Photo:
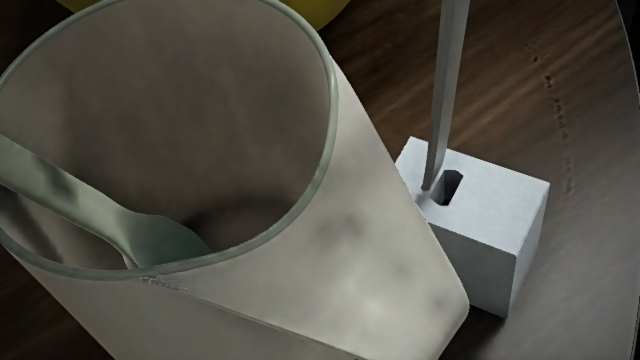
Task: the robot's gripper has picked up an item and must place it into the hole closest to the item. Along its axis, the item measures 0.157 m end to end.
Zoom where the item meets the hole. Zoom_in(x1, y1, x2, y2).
zoom_in(370, 70, 530, 230)
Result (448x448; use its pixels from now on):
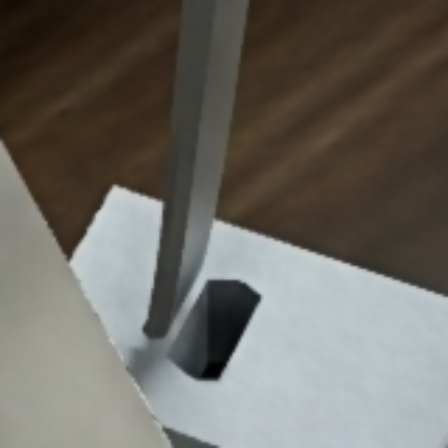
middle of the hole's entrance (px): [213, 328]
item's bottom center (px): [170, 304]
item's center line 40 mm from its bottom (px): [202, 60]
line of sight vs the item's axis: 31°
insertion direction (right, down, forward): [0.14, 0.57, 0.81]
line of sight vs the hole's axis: 34°
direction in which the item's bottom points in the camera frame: [0.06, 0.51, 0.86]
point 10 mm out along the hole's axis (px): [213, 270]
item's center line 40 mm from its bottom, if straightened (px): [162, 36]
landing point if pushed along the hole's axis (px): [171, 323]
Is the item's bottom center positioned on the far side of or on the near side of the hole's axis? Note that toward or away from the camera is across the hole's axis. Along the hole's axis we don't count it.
far side
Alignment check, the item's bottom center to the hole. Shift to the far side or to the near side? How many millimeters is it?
near side, 1 mm
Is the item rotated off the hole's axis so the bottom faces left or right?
left
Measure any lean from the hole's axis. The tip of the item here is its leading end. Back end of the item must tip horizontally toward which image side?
Left
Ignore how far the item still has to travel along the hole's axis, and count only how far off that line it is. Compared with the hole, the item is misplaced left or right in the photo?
Left
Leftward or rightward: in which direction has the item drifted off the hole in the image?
Leftward
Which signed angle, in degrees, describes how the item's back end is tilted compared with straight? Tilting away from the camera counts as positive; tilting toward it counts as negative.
-4°
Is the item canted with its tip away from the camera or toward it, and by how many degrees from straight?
Tip away from the camera, 4°
